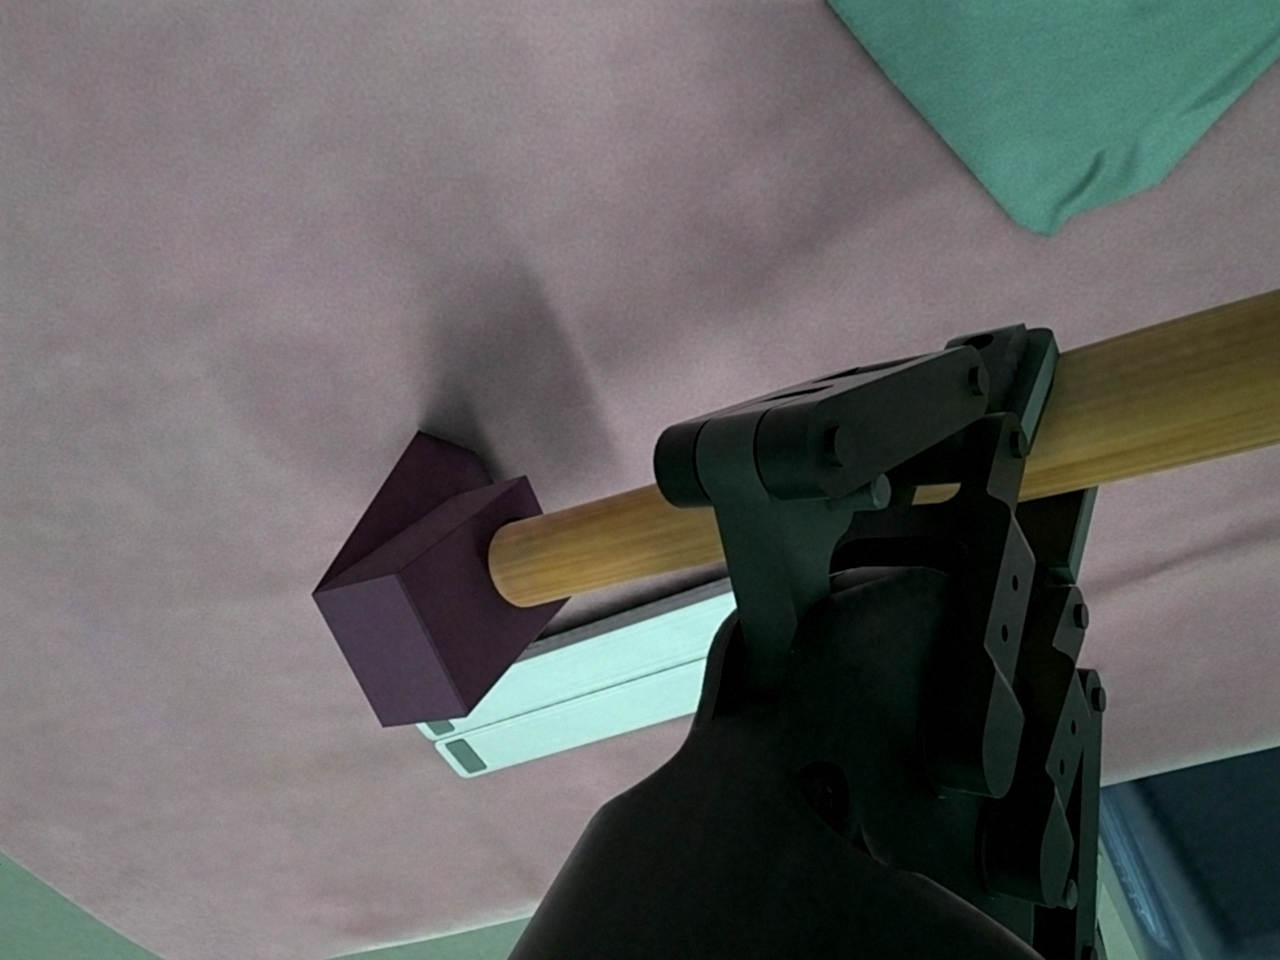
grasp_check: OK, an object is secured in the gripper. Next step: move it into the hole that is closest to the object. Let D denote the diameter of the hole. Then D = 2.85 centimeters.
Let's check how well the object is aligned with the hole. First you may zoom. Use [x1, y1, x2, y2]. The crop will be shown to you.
[340, 380, 820, 860]
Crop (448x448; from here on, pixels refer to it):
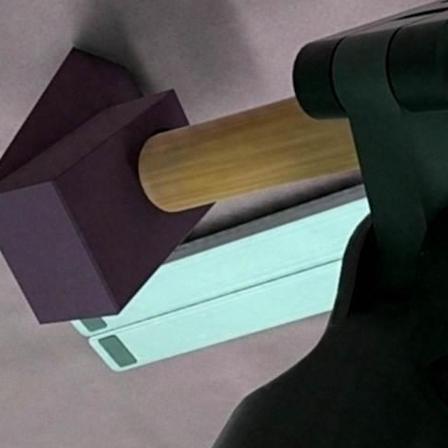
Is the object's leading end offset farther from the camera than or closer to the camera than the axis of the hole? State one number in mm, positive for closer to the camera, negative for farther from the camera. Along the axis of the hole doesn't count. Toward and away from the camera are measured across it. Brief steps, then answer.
Leading end at (163, 173), hole at (169, 166)
Gap along the axis ≈ 7.3 mm
Pushed straight in, it lands at (147, 177)
Its miss has a component of 24.0 px closer to the camera
Scale that way ≈ 1.75 px/mm
Offset = 24.0 / 1.75 = 13.7 mm
Answer: 13.7
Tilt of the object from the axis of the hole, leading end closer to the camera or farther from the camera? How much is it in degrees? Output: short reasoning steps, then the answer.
If it were straight, the object would be seen about 53° from end-on
It's seen about 49° from end-on
Its tail end leans 53 - 49 = 4° closer to the camera, so its leading end points farther from the camera
Answer: 4° farther
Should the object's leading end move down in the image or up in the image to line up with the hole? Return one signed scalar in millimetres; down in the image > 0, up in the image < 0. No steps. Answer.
-2.1
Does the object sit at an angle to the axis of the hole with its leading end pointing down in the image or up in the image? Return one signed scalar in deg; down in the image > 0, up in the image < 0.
1
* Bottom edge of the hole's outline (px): (178, 204)
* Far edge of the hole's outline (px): (191, 161)
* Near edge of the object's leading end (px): (137, 179)
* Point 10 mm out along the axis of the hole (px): (191, 160)
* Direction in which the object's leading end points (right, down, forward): [-0.83, 0.25, 0.50]
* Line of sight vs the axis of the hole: 53°
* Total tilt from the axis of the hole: 3°
